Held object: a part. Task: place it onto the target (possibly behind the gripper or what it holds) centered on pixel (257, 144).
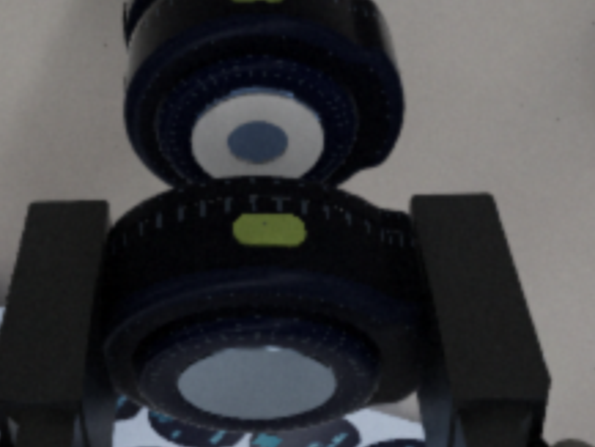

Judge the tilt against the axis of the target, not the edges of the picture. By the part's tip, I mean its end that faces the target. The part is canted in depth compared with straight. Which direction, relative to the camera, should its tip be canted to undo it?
Away from the camera

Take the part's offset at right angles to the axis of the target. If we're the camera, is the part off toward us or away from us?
toward us

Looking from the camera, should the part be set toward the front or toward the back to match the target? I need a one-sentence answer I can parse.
It should be set toward the back.
